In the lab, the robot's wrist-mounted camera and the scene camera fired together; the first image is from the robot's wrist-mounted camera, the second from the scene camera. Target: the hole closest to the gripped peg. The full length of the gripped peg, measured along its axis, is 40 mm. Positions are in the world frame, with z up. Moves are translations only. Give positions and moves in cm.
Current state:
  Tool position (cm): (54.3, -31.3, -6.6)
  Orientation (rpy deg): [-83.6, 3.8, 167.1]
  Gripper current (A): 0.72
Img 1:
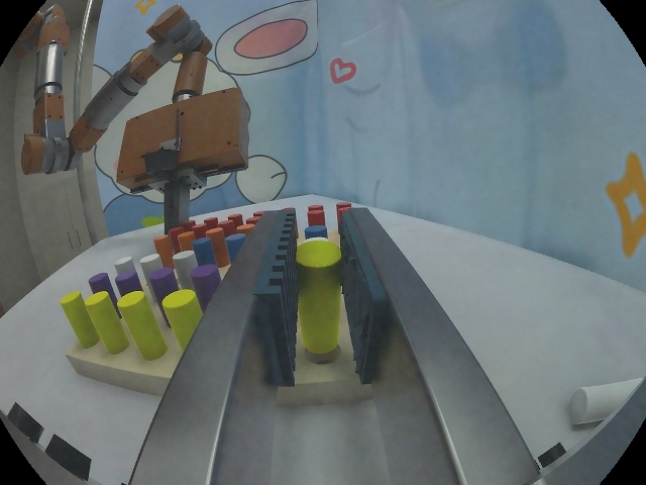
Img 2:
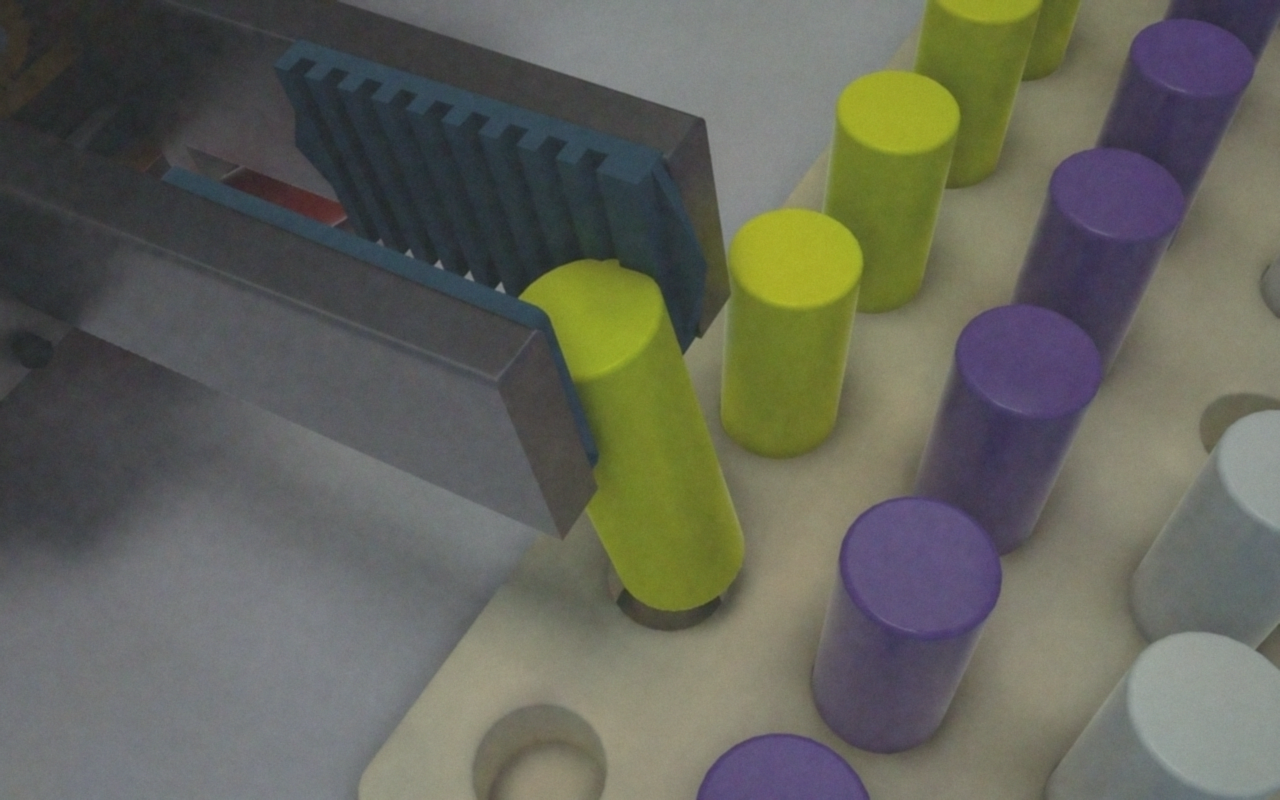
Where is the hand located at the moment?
(54.3, -31.3, -6.6)
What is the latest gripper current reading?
0.72 A
